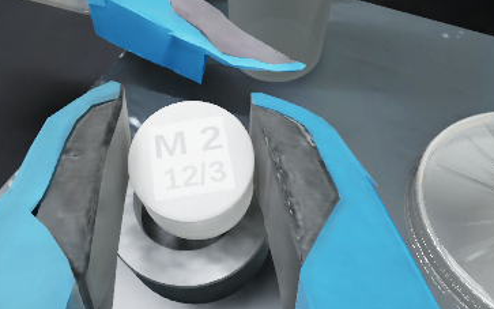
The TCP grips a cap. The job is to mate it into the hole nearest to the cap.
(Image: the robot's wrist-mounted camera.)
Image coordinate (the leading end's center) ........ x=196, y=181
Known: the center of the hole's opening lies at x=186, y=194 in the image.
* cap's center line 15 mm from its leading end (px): x=193, y=168
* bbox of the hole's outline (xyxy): [132, 146, 242, 250]
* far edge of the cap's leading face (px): x=182, y=131
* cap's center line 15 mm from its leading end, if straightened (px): x=192, y=162
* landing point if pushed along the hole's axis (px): x=200, y=195

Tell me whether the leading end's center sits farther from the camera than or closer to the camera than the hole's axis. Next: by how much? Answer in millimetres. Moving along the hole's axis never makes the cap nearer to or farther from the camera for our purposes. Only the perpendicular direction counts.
2 mm closer

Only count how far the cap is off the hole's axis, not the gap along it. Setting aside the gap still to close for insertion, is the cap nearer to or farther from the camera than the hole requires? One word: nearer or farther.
nearer

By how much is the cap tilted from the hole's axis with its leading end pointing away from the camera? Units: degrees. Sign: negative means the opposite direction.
9

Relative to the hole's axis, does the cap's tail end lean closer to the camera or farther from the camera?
closer
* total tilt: 9°
